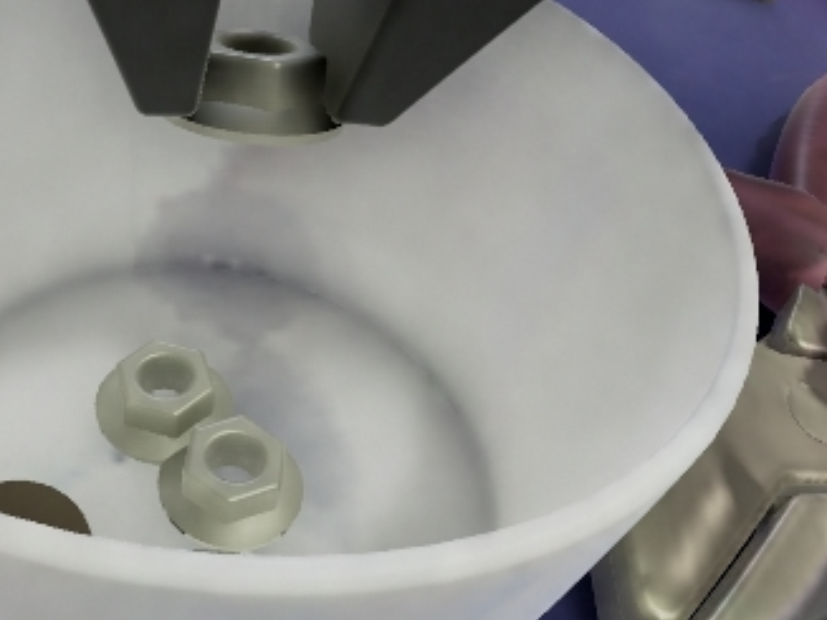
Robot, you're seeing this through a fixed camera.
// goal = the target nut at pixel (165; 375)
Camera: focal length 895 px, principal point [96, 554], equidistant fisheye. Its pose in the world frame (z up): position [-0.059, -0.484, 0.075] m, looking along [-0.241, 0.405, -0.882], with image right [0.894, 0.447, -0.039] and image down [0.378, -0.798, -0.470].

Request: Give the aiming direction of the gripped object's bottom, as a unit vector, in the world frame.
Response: [0.08, -0.23, -0.97]
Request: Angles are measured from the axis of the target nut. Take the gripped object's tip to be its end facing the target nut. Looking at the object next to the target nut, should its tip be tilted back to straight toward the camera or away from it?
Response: Its tip should be tilted back away from the camera.
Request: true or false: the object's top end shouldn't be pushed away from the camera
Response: true
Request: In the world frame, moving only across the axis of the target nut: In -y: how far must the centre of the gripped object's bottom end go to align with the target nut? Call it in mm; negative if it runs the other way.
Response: +4
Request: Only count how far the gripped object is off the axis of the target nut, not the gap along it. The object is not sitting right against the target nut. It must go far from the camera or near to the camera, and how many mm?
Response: Near to the camera, by 2 mm.
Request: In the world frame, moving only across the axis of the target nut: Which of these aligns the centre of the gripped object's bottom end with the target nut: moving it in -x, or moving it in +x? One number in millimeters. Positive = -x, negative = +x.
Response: +5
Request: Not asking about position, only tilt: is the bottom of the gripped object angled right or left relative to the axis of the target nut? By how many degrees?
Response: 0°
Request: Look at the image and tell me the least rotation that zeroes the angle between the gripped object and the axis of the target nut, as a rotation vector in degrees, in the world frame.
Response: [13, 5, 0]
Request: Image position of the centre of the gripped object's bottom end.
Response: [251, 111]
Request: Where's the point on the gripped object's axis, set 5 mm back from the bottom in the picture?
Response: [257, 48]
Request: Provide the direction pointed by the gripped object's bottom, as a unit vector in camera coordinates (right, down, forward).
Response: [0.00, 0.67, 0.74]
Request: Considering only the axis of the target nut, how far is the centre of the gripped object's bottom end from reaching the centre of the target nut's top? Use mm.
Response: 29 mm
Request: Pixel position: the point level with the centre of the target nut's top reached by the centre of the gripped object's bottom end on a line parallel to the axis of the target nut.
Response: [224, 365]
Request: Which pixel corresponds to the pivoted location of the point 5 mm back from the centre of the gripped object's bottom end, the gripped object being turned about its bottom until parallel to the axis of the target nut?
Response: [257, 54]
